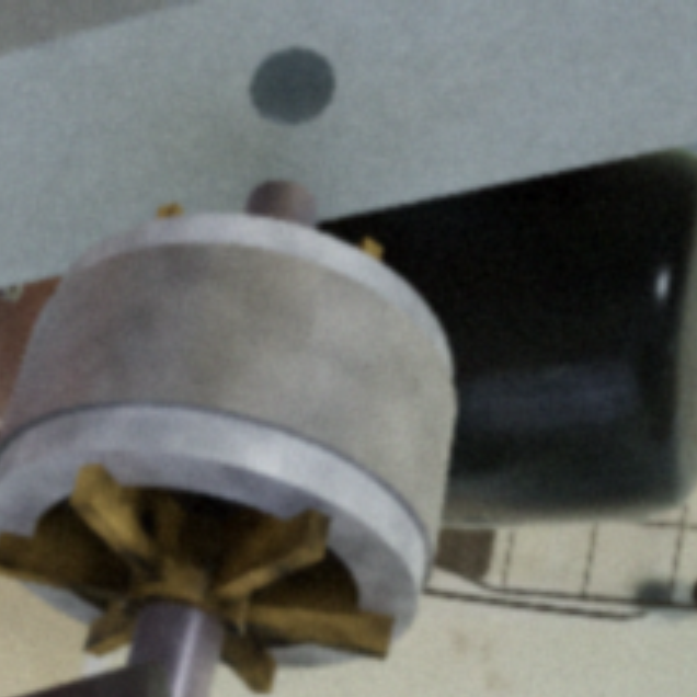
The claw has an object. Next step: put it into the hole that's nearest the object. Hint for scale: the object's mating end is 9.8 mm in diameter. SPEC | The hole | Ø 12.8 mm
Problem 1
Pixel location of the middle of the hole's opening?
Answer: [292, 87]

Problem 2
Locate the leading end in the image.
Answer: [282, 208]

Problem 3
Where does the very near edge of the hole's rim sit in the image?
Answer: [292, 47]

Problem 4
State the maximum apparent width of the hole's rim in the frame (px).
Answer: 88 px

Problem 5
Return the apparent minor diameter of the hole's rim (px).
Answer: 76 px

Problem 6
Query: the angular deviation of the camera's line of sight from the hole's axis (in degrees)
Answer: 34.7°

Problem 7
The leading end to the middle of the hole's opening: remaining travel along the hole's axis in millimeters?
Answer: 32.3 mm

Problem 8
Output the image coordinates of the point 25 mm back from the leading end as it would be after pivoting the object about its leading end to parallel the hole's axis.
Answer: [283, 347]

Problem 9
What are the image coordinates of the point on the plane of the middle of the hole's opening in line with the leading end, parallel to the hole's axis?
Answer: [280, 59]

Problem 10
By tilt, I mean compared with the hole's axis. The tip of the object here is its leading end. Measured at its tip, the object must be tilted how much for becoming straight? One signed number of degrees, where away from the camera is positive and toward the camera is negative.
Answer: +3.6°

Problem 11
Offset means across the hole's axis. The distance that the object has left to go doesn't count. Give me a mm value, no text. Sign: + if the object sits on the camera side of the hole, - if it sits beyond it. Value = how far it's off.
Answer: 4.7

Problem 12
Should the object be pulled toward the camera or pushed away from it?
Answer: pushed

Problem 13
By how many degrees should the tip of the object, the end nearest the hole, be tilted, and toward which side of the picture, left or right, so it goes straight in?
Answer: 10.7° to the left

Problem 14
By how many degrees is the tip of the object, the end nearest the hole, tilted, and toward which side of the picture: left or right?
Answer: 10.7° to the right
